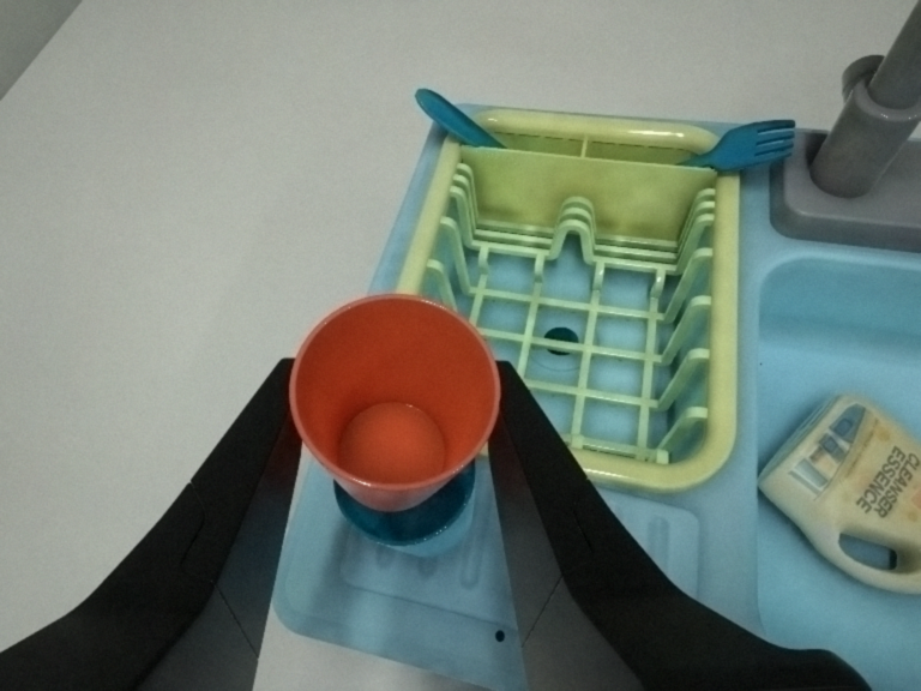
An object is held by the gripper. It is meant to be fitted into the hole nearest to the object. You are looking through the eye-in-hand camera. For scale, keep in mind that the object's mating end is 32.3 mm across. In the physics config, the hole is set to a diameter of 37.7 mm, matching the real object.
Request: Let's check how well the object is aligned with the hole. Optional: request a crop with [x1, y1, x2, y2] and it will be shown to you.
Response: [210, 300, 520, 610]
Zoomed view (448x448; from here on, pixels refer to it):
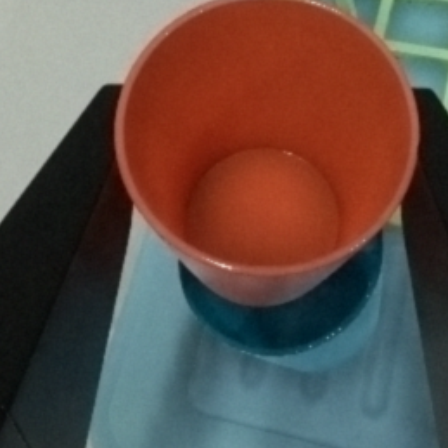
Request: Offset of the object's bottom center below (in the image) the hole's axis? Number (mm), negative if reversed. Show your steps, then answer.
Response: Bottom at (262, 224), hole at (279, 247)
Gap along the axis ≈ 7.5 mm
Pushed straight in, it lands at (270, 235)
Its miss has a component of 11.6 px toward the top of the picture
Scale that way ≈ 4.98 px/mm
Offset = 11.6 / 4.98 = 2.3 mm
Final answer: -2.3
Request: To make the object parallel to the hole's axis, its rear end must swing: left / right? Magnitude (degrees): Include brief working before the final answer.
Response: Bottom at (262, 224)
50 mm back along its center line: (269, 130)
If it were straight, that would be at (190, 112)
The difference has a component of 79.0 px right
At about 7.1 px/mm, that's 79.0 / 7.1 = 11.1 mm
Its rear end leans asin(11.1 / 50) = 13° that way, so its bottom points left
Final answer: 13 degrees left
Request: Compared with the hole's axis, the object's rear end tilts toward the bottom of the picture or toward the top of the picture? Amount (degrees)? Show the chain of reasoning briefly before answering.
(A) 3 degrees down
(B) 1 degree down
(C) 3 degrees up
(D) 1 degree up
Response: Bottom at (262, 224)
50 mm back along its center line: (269, 130)
If it were straight, that would be at (190, 112)
The difference has a component of 17.2 px toward the bottom of the picture
At about 6.64 px/mm, that's 17.2 / 6.64 = 2.6 mm
Its rear end leans asin(2.6 / 50) = 3° that way, so its bottom points toward the top of the picture
Final answer: A
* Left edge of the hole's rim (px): (184, 250)
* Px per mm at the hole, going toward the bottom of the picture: 5.0
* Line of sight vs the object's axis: 15 degrees
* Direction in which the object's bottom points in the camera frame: [-0.12, 0.42, 0.90]
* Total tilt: 13 degrees
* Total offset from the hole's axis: 3.0 mm
